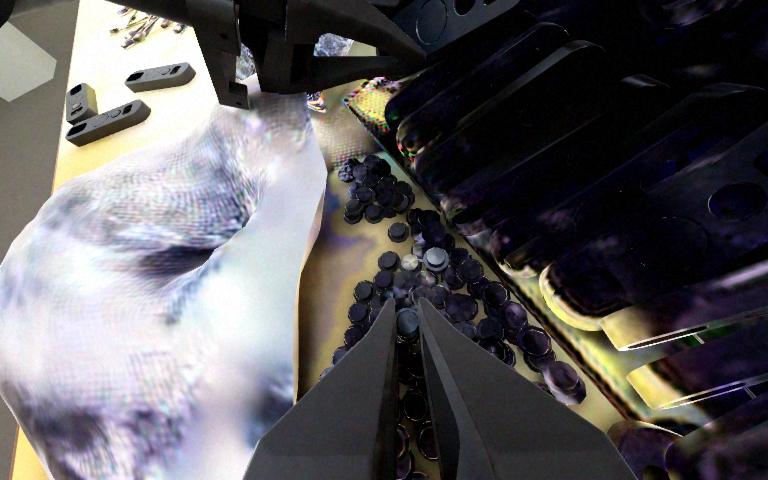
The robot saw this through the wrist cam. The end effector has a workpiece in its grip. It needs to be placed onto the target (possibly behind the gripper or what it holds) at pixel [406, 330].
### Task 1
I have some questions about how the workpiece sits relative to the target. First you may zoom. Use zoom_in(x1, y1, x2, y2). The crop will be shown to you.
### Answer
zoom_in(350, 290, 450, 390)
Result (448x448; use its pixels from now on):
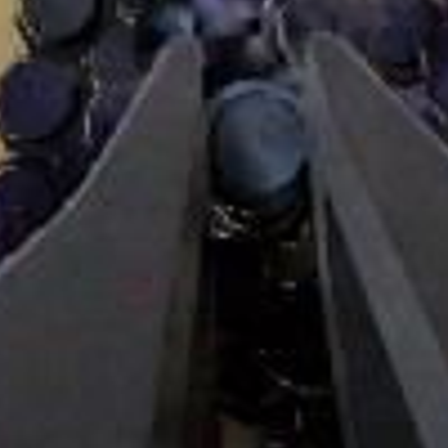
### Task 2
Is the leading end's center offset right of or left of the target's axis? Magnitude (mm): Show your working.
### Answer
Leading end at [256, 146], target at [255, 182]
Gap along the axis ≈ 6.0 mm
Pushed straight on, it lands at [263, 155]
Its miss has a component of 9.7 px right
Scale that way ≈ 9.4 px/mm
Offset = 9.7 / 9.4 = 1.0 mm
Final answer: right, 1.0 mm
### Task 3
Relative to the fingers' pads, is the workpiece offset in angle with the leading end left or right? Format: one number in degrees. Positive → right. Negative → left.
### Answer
-1
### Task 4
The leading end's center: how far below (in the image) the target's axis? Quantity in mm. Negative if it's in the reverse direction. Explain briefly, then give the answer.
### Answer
Leading end at [256, 146], target at [255, 182]
Gap along the axis ≈ 6.0 mm
Pushed straight on, it lands at [263, 155]
Its miss has a component of 26.3 px up in the image
Scale that way ≈ 9.88 px/mm
Offset = 26.3 / 9.88 = 2.7 mm
Final answer: -2.7
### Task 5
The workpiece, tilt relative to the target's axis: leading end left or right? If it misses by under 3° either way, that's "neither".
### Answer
left
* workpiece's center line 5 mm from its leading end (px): [258, 142]
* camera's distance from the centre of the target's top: 13.0 cm
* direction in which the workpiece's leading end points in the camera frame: [0.05, 0.38, 0.92]
